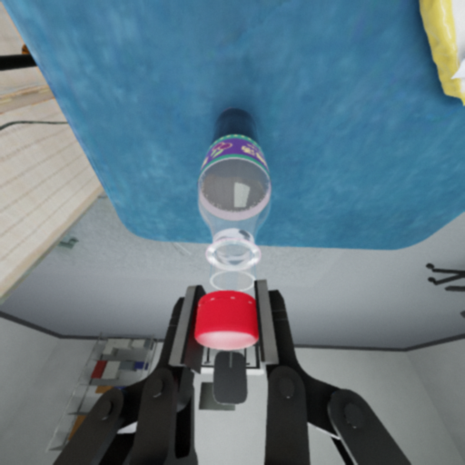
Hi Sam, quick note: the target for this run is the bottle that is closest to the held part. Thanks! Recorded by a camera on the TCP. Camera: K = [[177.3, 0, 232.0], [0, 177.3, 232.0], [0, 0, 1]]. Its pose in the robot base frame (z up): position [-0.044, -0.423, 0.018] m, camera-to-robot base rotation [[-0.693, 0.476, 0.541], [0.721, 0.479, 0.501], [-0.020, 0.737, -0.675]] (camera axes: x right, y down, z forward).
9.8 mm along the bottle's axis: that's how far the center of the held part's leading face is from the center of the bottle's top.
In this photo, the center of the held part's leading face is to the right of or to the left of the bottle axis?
left
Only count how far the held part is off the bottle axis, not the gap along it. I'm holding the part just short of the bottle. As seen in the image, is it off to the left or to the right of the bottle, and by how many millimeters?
To the left, 2.4 mm
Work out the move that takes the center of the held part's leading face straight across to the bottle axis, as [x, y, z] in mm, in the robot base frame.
[-6.5, -2.8, 0.0]
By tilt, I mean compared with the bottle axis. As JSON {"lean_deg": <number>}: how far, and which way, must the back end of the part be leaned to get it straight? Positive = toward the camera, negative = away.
{"lean_deg": -5.0}
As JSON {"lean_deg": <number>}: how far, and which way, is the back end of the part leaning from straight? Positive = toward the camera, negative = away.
{"lean_deg": 5.0}
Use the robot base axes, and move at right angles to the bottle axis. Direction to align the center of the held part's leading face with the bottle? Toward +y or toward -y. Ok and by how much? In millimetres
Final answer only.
2.8 mm -y
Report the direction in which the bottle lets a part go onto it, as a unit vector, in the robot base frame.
[0.00, 0.00, -1.00]
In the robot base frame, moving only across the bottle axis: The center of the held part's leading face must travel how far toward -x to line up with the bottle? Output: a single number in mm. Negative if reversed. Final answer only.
6.5
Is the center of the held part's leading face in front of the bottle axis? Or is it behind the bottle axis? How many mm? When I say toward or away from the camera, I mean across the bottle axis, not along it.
6.7 mm behind
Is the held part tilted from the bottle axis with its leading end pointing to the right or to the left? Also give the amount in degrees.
0.6° left
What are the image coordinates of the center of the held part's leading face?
(227, 305)
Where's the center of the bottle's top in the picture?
(232, 282)
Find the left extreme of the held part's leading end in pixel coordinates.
(198, 304)
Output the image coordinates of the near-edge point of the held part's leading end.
(227, 289)
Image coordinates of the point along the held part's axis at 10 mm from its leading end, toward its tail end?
(227, 325)
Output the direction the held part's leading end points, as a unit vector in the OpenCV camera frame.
[0.01, -0.68, 0.74]
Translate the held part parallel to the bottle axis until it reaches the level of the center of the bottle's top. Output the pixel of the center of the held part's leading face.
(228, 287)
